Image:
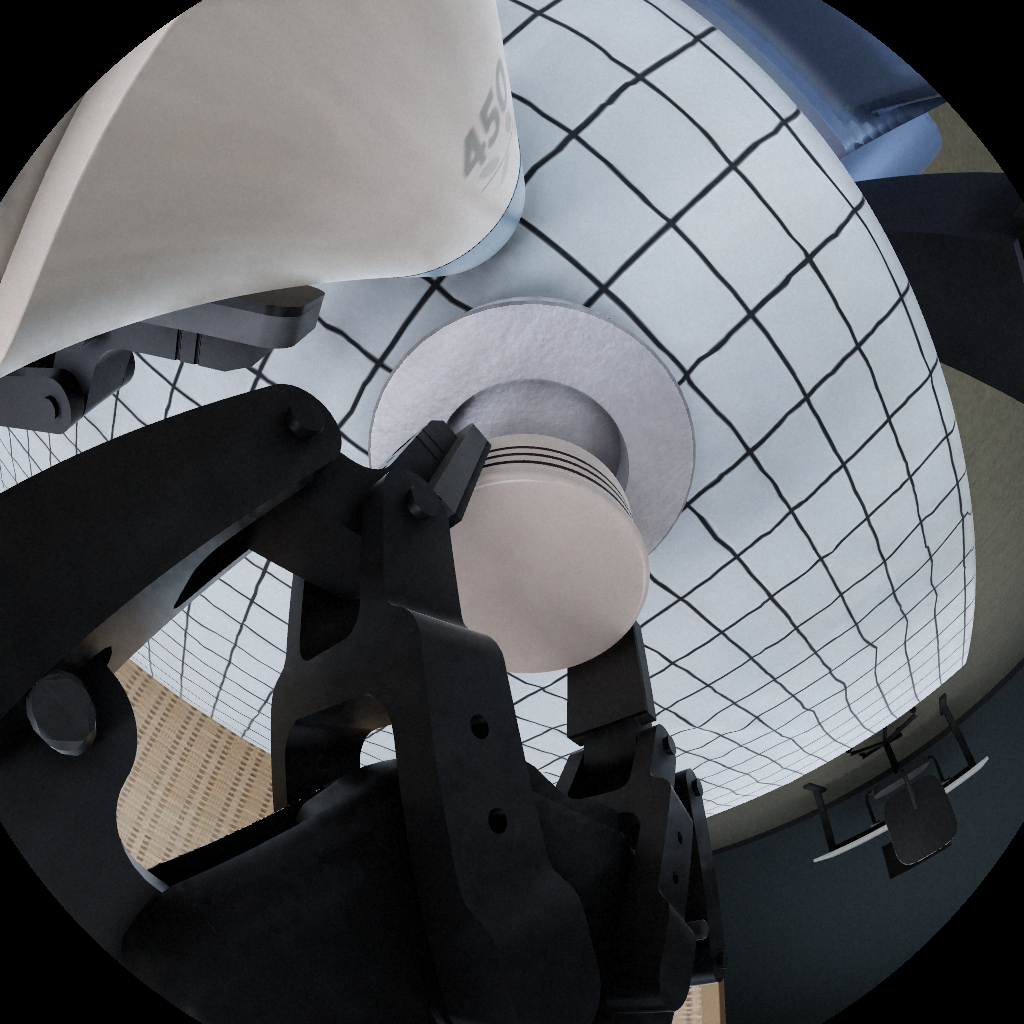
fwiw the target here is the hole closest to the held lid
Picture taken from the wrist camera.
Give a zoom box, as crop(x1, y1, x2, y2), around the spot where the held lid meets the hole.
crop(320, 290, 730, 700)
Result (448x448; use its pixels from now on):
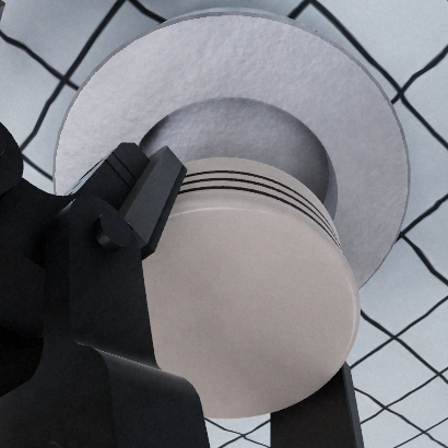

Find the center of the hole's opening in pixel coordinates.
(230,202)

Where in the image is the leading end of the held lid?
(225,268)

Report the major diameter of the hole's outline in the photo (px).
214 px

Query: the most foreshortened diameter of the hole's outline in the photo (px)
190 px

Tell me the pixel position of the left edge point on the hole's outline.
(124,198)

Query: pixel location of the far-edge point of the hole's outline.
(226,288)

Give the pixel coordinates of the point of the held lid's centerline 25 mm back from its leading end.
(220,327)

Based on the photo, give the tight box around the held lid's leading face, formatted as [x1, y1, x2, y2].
[111, 157, 340, 354]

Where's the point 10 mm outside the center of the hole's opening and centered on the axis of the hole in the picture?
(229,218)

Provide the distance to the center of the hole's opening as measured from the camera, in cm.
14.0 cm

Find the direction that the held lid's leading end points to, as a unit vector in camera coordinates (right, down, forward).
[0.07, -0.48, 0.88]

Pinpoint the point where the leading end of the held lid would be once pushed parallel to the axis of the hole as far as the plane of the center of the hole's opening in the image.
(227,222)

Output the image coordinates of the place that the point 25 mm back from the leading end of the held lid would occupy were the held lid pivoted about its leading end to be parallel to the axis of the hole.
(221,332)

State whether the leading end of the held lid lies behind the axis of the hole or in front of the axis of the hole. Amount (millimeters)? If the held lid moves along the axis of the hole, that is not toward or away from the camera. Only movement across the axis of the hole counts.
Behind, 7.1 mm

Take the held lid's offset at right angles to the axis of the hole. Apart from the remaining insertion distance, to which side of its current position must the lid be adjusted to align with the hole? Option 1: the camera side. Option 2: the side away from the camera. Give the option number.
1

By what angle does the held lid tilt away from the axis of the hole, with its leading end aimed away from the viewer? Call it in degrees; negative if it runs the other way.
+4

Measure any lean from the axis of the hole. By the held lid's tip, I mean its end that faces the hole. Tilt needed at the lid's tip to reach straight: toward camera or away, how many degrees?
Toward, 4°
